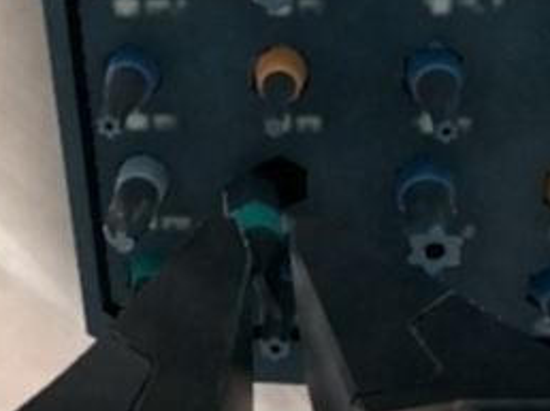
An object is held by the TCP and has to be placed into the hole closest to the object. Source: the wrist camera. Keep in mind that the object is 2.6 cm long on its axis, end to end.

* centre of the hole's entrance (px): (279, 183)
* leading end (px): (248, 194)
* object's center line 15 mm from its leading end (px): (259, 249)
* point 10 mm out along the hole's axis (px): (275, 224)
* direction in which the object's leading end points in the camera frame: [-0.01, -0.43, 0.90]
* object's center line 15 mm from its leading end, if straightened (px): (238, 260)
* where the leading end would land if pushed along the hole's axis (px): (249, 189)
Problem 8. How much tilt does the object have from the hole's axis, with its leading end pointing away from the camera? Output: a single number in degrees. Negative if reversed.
+7
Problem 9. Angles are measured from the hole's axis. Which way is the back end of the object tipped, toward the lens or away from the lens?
Toward the lens
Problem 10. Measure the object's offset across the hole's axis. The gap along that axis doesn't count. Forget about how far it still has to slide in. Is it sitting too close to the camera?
No
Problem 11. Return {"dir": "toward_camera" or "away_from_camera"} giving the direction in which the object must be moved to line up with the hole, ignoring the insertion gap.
{"dir": "toward_camera"}
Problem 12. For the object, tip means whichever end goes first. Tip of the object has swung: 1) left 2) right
1
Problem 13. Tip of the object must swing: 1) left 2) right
2
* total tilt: 11°
